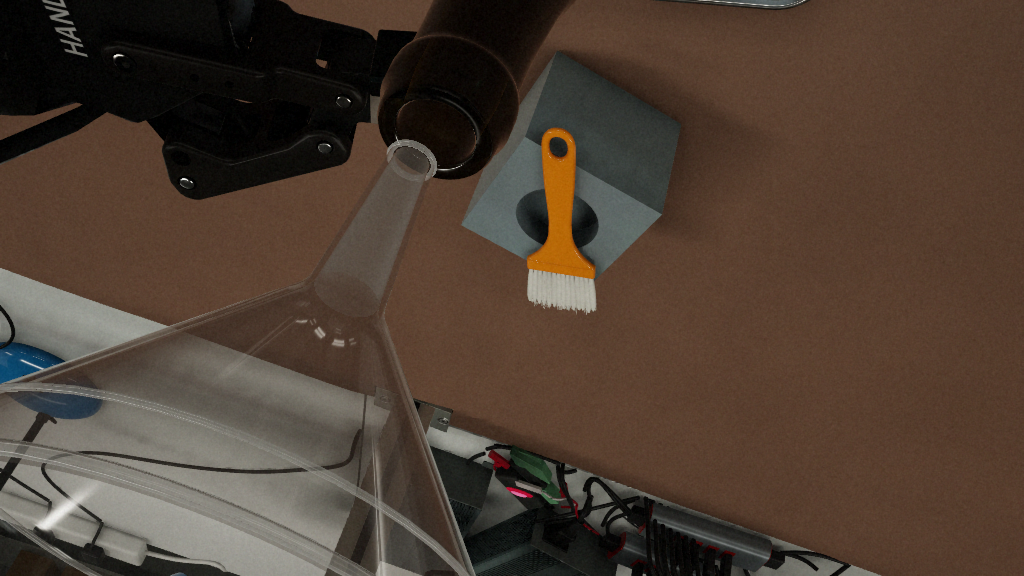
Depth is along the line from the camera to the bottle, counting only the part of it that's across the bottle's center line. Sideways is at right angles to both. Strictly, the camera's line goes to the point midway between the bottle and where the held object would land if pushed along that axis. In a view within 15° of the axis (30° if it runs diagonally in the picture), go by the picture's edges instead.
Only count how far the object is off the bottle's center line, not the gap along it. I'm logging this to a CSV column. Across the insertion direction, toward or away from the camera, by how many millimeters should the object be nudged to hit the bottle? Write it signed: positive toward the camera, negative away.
4

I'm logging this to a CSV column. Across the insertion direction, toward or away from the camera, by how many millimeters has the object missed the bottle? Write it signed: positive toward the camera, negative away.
-4

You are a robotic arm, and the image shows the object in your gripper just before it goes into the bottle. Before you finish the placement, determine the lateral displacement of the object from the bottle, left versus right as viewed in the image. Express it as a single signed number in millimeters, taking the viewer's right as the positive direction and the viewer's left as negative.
-2 mm

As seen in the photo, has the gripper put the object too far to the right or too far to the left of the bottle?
It has put it too far to the left.

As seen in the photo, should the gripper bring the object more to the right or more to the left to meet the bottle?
It should bring it more to the right.
